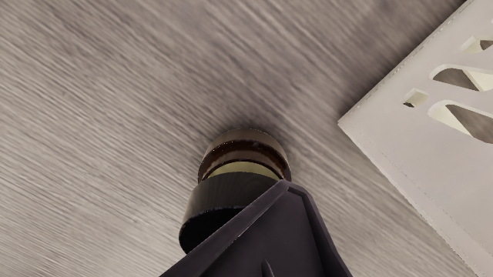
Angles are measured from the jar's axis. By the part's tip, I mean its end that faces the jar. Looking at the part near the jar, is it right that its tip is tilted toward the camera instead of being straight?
Yes
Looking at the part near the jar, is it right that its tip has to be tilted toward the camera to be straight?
No
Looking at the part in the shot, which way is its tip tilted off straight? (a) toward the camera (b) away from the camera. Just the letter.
a
